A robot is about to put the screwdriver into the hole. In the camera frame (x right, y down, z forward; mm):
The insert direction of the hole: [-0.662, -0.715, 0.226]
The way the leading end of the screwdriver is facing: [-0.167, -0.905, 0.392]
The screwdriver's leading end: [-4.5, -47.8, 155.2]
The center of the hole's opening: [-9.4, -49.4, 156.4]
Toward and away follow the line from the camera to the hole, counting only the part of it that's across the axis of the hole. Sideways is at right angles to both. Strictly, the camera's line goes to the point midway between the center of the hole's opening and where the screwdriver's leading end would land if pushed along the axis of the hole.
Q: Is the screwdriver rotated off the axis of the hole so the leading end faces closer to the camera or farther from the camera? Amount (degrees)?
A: farther, 19 deg

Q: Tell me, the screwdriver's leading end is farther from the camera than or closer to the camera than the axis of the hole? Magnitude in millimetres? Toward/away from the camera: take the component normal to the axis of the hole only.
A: 0 mm

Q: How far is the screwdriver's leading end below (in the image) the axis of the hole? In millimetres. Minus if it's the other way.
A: -2

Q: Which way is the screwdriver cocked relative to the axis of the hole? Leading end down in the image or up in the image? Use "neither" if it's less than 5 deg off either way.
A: up
